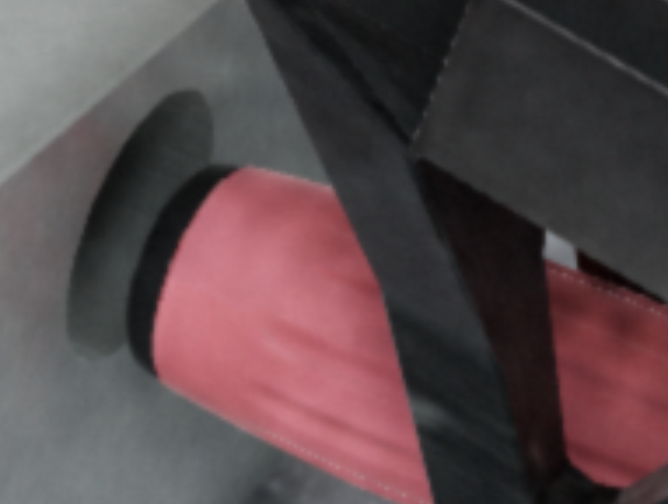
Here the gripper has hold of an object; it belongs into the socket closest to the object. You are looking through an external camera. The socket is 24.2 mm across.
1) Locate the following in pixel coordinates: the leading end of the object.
[163, 257]

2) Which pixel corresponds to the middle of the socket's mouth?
[141, 225]

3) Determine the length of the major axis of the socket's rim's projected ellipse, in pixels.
292

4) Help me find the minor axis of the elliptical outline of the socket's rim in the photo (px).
102

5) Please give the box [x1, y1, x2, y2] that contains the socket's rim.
[66, 88, 213, 361]

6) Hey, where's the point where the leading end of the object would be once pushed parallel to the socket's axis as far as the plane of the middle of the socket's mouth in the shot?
[137, 247]

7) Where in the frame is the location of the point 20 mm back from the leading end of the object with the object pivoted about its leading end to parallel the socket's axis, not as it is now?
[377, 347]

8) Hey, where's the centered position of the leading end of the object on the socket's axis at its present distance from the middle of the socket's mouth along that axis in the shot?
[167, 236]

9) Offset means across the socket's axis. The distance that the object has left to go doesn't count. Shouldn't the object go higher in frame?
Yes

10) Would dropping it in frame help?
No

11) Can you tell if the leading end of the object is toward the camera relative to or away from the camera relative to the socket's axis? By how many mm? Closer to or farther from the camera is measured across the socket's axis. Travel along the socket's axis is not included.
1 mm away

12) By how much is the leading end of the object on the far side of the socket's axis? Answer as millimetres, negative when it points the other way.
1
